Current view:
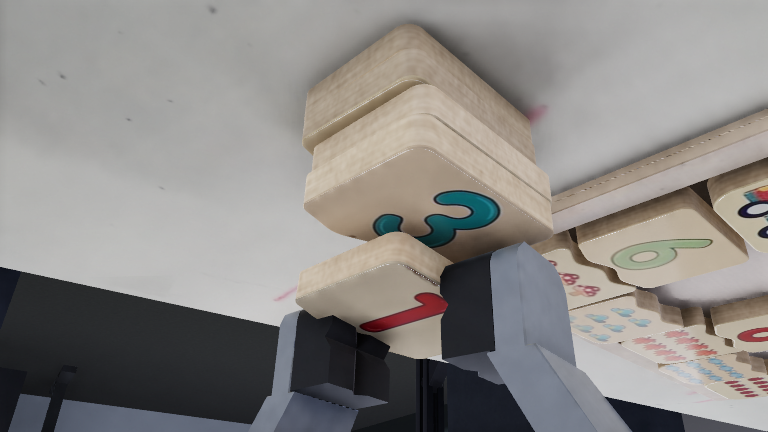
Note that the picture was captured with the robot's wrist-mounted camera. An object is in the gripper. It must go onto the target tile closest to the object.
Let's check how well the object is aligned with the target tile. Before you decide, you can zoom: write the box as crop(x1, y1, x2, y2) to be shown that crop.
crop(220, 20, 630, 430)
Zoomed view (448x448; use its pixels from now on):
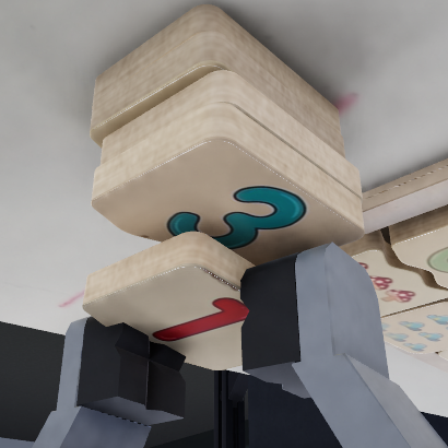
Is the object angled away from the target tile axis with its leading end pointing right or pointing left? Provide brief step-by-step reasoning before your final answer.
Leading end at [203, 296]
10 mm back along its center line: [201, 350]
If it were straight, that would be at [203, 351]
The difference has a component of 2.1 px left
At about 5.99 px/mm, that's 2.1 / 5.99 = 0.4 mm
Its tail end leans asin(0.4 / 10) = 2° that way, so its leading end points right
=> right
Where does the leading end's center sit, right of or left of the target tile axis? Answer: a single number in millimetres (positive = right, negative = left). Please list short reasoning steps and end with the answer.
Leading end at [203, 296], target tile at [227, 223]
Gap along the axis ≈ 3.6 mm
Pushed straight on, it lands at [204, 277]
Its miss has a component of 23.1 px left
Scale that way ≈ 6.1 px/mm
Offset = 23.1 / 6.1 = 3.8 mm
=> -3.8
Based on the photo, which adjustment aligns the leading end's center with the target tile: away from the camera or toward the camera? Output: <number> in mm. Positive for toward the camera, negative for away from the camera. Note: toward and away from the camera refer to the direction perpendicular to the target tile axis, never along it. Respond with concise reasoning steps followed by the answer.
Leading end at [203, 296], target tile at [227, 223]
Gap along the axis ≈ 3.6 mm
Pushed straight on, it lands at [204, 277]
Its miss has a component of 54.2 px away from the camera
Scale that way ≈ 2.71 px/mm
Offset = 54.2 / 2.71 = 20.0 mm
=> 20.0
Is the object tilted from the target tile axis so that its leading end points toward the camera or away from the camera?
away
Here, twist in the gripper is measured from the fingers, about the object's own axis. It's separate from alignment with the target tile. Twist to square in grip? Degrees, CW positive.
+5°
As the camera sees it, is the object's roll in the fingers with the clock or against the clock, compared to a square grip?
against the clock
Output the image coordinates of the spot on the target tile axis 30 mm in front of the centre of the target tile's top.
[229, 428]
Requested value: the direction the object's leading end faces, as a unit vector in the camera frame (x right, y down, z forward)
[0.07, -0.83, 0.55]
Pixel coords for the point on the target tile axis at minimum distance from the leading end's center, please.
[227, 244]
